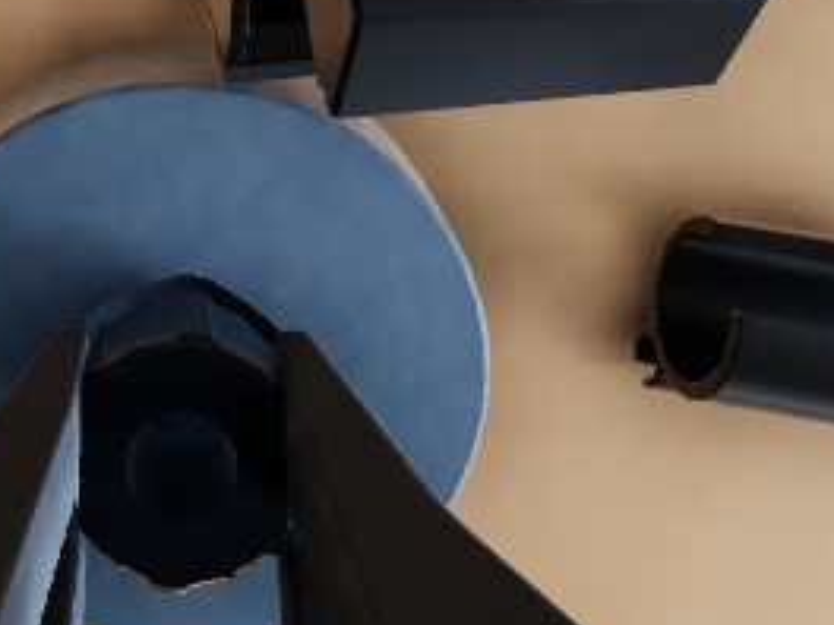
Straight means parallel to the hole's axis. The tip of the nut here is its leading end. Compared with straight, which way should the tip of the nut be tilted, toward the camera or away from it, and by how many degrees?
Toward the camera, 10.6°
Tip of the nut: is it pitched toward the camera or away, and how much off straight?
Away, 10.6°
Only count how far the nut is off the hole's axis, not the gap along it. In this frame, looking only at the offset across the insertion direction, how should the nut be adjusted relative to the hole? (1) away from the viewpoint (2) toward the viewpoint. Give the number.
1
